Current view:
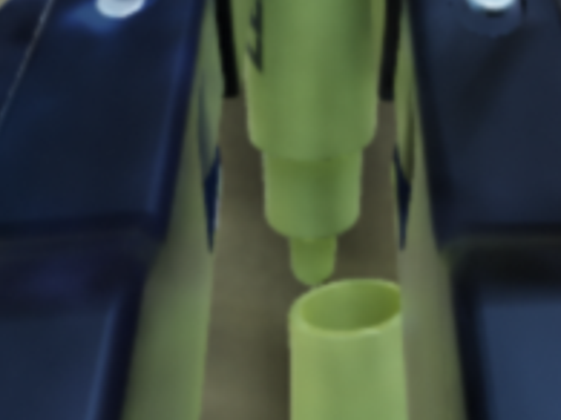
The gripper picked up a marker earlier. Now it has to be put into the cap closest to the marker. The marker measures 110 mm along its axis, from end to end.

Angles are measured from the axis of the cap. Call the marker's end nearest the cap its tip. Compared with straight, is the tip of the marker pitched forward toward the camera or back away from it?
The tip is pitched back away from the camera.
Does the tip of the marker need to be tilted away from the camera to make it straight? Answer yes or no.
no
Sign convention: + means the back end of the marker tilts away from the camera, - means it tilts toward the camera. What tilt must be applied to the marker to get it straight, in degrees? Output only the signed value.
+13
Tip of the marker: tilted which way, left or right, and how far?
4° to the left
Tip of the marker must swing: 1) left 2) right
2
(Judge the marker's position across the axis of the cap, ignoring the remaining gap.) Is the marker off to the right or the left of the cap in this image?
The left
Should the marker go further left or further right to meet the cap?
right
